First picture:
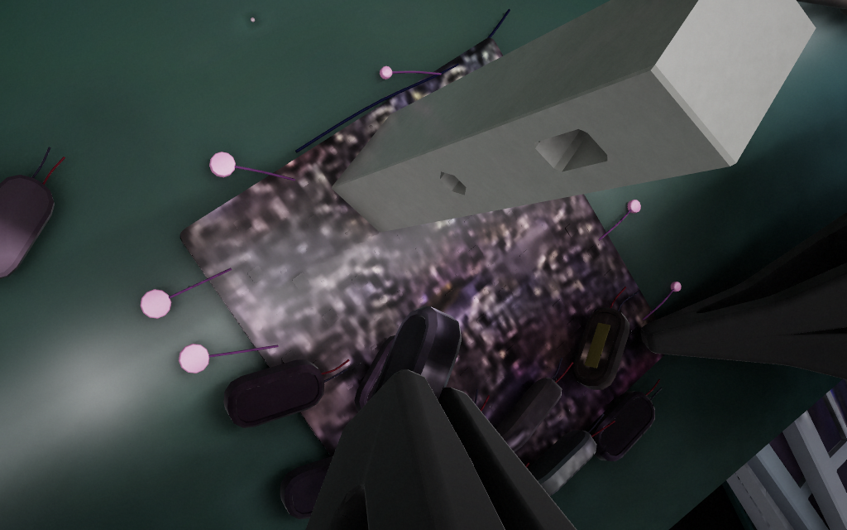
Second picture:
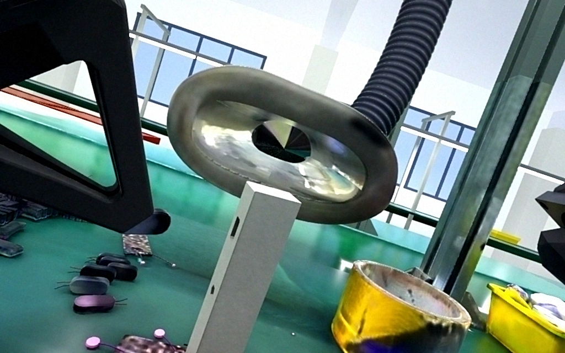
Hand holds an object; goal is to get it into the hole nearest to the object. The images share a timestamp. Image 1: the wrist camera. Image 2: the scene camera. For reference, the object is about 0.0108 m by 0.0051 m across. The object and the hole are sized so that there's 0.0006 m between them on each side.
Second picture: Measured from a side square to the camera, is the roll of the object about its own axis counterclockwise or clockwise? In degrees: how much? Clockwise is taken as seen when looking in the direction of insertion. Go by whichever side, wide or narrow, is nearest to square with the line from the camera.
25° clockwise
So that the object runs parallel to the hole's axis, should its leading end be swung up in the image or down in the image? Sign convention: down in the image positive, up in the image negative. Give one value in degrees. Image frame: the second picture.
8
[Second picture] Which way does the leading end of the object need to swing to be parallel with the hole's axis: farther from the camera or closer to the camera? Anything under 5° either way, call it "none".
Closer
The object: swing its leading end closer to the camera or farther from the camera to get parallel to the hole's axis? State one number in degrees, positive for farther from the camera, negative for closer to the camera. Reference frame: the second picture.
-14
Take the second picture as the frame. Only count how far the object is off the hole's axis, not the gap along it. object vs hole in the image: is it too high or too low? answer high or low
low
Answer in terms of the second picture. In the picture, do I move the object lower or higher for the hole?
Move it higher in the picture.
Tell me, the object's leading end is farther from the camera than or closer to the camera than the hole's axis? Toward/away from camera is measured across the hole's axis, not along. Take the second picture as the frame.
Farther
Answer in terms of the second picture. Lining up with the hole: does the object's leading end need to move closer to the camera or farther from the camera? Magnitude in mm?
2 mm closer
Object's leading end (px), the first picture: (438, 311)
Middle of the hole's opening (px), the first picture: (569, 151)
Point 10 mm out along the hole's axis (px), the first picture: (533, 204)
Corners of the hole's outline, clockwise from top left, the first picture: (530, 143), (582, 127), (611, 160), (558, 172)
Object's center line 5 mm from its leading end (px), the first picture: (425, 346)
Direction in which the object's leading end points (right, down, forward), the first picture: [0.36, -0.92, 0.17]
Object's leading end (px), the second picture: (169, 222)
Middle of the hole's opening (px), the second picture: (234, 229)
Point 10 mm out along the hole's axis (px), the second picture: (214, 225)
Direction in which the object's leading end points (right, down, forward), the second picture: [0.75, 0.14, 0.64]
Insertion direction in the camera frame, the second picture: [0.87, 0.27, 0.41]
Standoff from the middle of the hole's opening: 29 mm
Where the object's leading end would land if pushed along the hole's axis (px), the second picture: (232, 234)
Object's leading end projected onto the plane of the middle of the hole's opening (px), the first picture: (551, 150)
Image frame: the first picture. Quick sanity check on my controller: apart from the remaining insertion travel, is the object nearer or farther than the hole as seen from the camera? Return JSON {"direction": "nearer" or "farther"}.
{"direction": "farther"}
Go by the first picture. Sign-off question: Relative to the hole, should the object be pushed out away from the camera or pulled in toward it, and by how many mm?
In toward the camera, 3 mm
